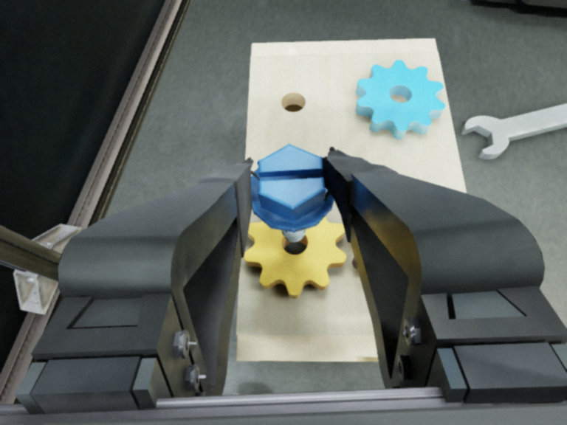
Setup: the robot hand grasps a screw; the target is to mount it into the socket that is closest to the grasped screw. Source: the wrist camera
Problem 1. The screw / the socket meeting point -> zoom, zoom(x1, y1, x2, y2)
zoom(250, 180, 350, 280)
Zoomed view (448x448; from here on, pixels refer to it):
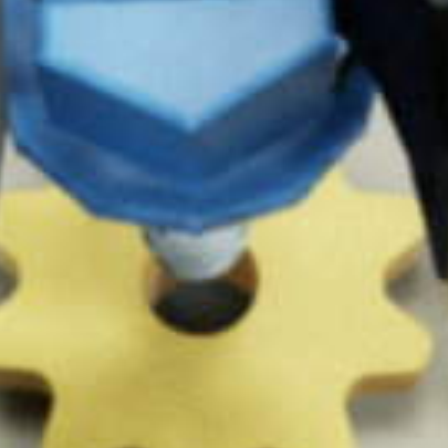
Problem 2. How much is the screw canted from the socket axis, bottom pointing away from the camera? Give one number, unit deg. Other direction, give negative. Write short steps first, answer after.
Bottom at (198, 236)
50 mm back along its center line: (189, 26)
If it were straight, that would be at (191, 32)
The difference has a component of 6.2 px further from the camera
At about 10.74 px/mm, that's 6.2 / 10.74 = 0.6 mm
Its tail end leans asin(0.6 / 50) = 1° that way, so its bottom points nearer to the camera
=> -1
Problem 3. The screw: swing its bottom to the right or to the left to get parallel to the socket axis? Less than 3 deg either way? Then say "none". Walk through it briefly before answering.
Bottom at (198, 236)
50 mm back along its center line: (189, 26)
If it were straight, that would be at (191, 32)
The difference has a component of 1.7 px to the left
At about 12.01 px/mm, that's 1.7 / 12.01 = 0.1 mm
Its tail end leans asin(0.1 / 50) = 0° that way
=> none
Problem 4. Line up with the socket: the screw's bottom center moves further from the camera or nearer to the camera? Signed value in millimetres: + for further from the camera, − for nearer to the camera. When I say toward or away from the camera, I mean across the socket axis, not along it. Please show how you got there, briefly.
Bottom at (198, 236), socket at (200, 279)
Gap along the axis ≈ 9.6 mm
Pushed straight in, it lands at (199, 264)
Its miss has a component of 14.4 px further from the camera
Scale that way ≈ 8.26 px/mm
Offset = 14.4 / 8.26 = 1.7 mm
=> -1.7
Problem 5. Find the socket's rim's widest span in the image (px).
117 px
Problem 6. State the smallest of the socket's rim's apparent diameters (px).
110 px
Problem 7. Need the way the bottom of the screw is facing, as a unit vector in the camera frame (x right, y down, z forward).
[0.04, 0.40, 0.92]
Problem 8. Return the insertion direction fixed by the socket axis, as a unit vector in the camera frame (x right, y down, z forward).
[0.04, 0.39, 0.92]
